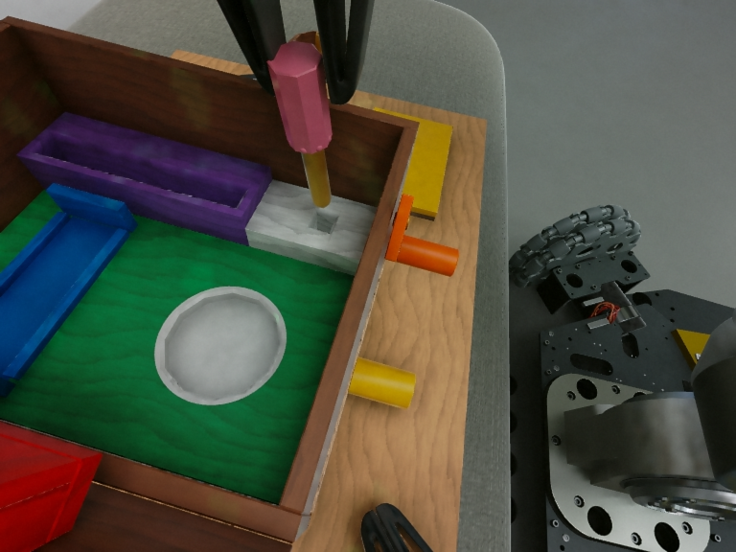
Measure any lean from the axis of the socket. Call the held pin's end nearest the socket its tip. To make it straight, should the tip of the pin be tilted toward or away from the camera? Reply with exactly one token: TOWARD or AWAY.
TOWARD
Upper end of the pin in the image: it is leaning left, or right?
left
